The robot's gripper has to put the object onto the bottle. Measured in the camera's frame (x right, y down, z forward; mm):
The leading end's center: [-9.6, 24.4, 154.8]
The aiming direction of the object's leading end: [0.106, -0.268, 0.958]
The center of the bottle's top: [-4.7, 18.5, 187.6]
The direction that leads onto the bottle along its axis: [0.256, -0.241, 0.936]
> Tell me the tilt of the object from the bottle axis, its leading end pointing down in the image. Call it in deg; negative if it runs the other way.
-1
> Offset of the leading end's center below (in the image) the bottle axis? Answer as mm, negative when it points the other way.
-2.5
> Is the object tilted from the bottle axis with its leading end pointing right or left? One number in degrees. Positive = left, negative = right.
9
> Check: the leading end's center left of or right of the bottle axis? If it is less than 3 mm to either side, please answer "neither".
right
